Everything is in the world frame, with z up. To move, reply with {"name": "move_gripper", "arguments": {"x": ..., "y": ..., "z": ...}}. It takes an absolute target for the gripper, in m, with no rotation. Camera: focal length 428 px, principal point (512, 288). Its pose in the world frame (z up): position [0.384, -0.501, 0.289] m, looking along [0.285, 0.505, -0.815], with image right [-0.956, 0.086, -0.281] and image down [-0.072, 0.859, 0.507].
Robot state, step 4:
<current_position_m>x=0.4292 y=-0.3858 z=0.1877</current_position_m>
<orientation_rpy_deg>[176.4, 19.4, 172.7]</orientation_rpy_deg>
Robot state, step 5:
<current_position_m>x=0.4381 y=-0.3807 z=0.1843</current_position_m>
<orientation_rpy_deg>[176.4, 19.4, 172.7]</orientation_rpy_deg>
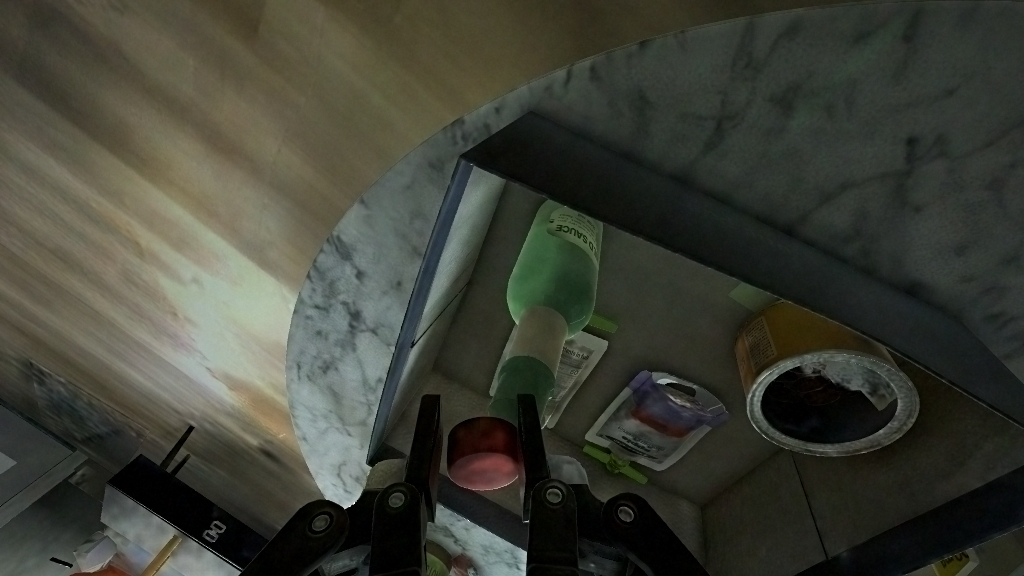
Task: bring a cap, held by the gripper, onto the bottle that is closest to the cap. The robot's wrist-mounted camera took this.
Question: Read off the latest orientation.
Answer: [176.4, 19.4, 172.7]
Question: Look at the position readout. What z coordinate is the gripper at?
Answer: 0.1843 m
